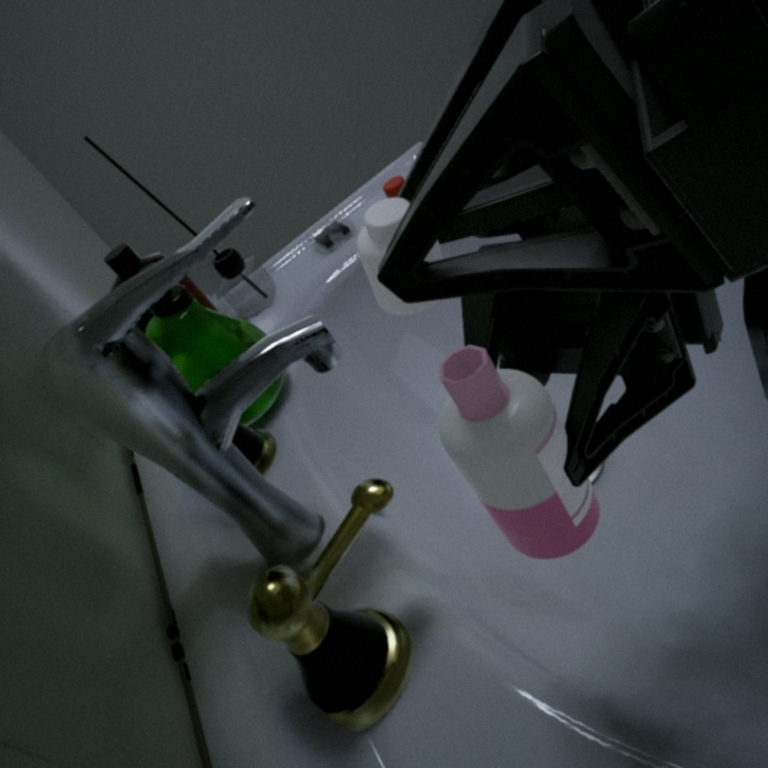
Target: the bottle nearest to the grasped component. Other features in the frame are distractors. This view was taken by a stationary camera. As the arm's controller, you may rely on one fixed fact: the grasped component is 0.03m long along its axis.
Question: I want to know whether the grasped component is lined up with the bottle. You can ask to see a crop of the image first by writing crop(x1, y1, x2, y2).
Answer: crop(290, 140, 590, 440)
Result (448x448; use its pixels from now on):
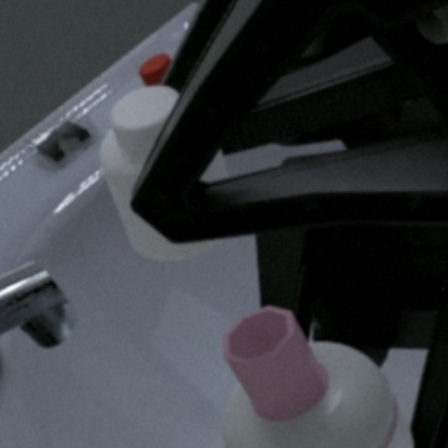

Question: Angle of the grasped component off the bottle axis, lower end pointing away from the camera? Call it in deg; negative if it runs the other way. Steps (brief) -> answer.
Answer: If it were straight, the grasped component would be seen about 60° from end-on
It's seen about 50° from end-on
Its rear end leans 60 - 50 = 10° nearer to the camera, so its lower end points further from the camera
Final answer: 10

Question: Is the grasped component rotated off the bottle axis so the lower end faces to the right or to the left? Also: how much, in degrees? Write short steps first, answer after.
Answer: Lower end at (182, 221)
20 mm back along its center line: (157, 146)
If it were straight, that would be at (138, 146)
The difference has a component of 16.7 px to the right
At about 5.09 px/mm, that's 16.7 / 5.09 = 3.3 mm
Its rear end leans asin(3.3 / 20) = 9° that way, so its lower end points to the left
Final answer: 9 deg left

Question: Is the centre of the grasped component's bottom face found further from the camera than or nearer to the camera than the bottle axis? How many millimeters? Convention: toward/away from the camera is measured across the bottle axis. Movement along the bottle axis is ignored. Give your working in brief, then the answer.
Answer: Lower end at (182, 221), bottle at (258, 334)
Gap along the axis ≈ 33.1 mm
Pushed straight on, it lands at (243, 327)
Its miss has a component of 13.0 px further from the camera
Scale that way ≈ 2.68 px/mm
Offset = 13.0 / 2.68 = 4.9 mm
Final answer: 4.9 mm further

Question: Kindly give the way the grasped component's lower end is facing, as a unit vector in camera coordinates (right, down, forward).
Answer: [0.27, 0.62, 0.73]

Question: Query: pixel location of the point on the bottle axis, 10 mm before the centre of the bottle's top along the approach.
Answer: (240, 304)

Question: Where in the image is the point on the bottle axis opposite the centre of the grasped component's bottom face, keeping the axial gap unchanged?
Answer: (196, 227)
